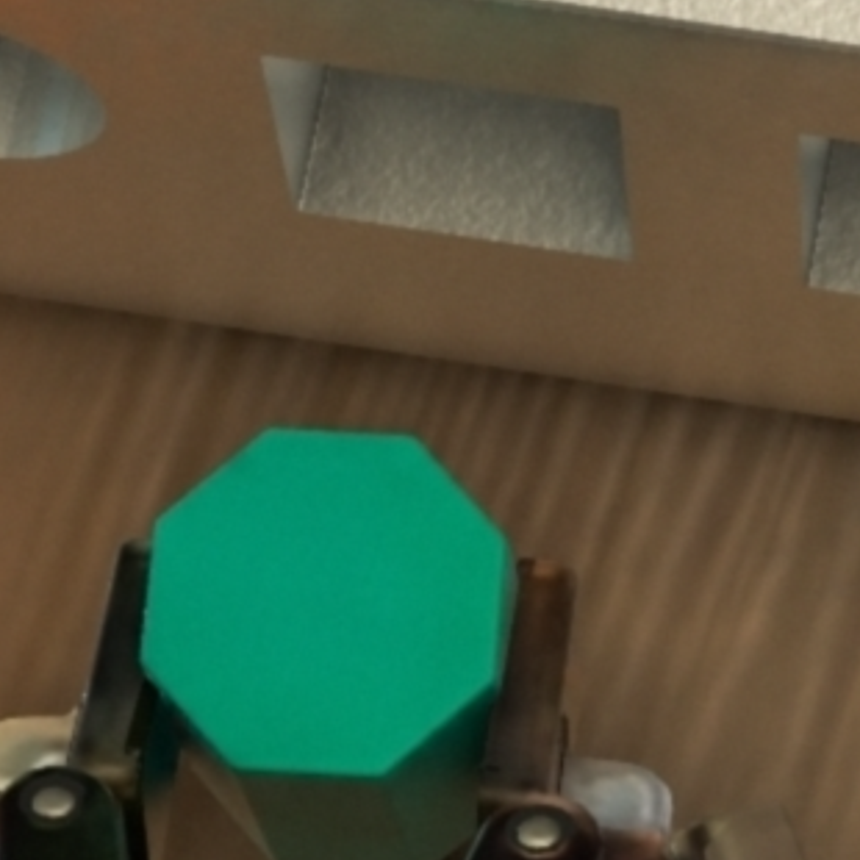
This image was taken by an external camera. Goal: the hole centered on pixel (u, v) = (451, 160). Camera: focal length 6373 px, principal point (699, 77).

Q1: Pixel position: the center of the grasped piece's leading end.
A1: (362, 491)

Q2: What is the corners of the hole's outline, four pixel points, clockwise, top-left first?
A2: (260, 54), (619, 107), (633, 261), (294, 210)

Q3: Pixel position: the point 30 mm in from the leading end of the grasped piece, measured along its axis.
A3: (334, 764)

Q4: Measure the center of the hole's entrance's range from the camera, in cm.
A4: 67.0 cm

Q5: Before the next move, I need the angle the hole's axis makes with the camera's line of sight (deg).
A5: 68 deg

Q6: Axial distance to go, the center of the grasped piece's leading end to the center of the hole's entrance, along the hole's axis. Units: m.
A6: 0.031 m

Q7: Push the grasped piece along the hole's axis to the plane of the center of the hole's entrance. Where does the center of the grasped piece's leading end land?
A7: (416, 226)

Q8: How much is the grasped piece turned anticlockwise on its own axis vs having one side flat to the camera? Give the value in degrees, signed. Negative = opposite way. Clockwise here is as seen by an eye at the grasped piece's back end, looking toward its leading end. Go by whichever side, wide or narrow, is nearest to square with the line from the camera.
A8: 8

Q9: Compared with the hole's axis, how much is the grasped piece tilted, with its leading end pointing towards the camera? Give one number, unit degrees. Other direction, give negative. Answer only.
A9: 1

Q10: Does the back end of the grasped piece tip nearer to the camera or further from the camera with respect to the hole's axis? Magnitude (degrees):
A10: Further, 1 deg

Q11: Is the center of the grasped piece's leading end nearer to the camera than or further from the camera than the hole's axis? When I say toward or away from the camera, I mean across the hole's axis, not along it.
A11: Further

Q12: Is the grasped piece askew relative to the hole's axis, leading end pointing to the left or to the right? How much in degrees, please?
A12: Left, 5 deg

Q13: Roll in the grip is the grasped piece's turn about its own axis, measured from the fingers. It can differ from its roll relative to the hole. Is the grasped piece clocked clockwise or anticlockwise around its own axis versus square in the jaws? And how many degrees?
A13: Anticlockwise, 2 deg

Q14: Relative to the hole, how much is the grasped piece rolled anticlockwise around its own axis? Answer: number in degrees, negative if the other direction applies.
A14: 2
